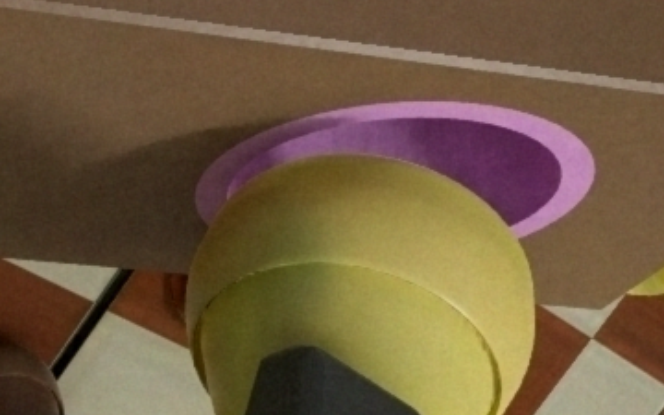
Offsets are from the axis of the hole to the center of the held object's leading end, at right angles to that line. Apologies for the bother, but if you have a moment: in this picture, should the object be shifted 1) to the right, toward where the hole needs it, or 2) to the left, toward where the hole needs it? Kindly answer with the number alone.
1

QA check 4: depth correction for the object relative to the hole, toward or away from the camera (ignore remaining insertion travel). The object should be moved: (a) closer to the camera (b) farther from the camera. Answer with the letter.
b

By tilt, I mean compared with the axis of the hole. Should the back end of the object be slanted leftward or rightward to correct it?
It should be slanted rightward.

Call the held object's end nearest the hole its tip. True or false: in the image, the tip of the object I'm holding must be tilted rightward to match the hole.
False

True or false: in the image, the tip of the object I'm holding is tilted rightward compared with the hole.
True

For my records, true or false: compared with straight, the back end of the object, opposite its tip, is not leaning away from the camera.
True

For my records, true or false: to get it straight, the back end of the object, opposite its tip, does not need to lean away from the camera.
False

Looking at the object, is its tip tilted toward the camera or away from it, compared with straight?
away
